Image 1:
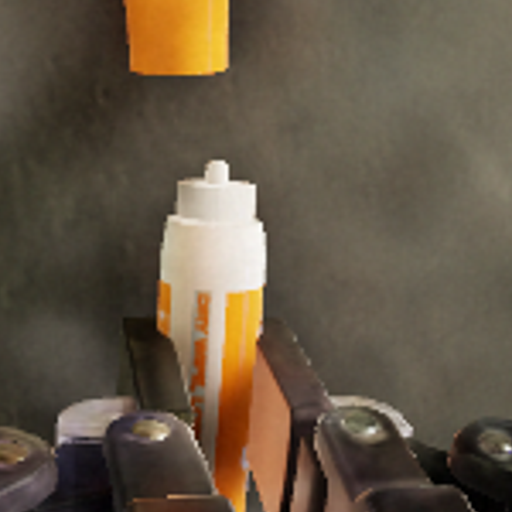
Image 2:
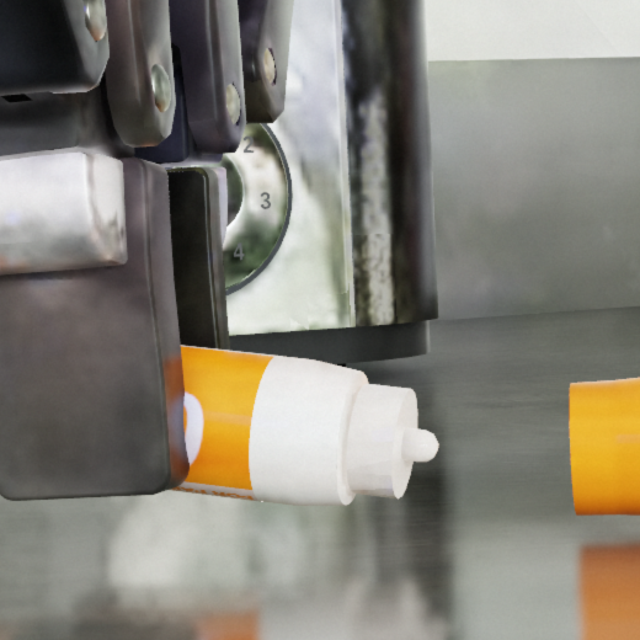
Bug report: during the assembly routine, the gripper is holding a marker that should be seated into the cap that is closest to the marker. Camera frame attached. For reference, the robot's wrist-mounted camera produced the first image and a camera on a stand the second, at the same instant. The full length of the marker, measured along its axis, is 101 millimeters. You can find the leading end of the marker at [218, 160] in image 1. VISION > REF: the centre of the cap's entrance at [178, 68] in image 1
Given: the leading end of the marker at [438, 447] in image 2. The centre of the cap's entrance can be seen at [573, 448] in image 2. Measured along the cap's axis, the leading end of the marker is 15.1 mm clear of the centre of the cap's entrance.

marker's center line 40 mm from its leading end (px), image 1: [203, 395]
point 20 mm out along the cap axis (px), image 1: [180, 188]
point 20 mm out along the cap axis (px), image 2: [403, 455]
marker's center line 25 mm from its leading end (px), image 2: [230, 423]
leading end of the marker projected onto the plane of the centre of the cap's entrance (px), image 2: [570, 442]
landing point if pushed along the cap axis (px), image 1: [217, 68]
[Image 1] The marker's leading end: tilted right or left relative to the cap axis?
right
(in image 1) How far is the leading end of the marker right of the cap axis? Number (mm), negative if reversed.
6.2
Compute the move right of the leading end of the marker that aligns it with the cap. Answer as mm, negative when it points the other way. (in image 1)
-6.2
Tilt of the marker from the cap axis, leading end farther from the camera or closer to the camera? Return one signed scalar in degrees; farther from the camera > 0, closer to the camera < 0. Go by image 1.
9
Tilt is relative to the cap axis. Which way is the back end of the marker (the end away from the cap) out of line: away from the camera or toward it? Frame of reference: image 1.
Toward it
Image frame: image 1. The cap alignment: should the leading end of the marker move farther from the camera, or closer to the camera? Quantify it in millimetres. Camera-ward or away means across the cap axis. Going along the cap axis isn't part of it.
farther, 0.4 mm
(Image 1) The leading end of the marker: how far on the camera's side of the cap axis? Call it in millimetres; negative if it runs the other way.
0.4
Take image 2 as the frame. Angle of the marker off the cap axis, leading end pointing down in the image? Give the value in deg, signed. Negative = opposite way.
9
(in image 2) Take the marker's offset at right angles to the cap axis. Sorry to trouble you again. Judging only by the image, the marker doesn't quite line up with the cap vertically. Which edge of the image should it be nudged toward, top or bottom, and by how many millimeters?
Bottom, 0.7 mm
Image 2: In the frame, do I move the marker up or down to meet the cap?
down
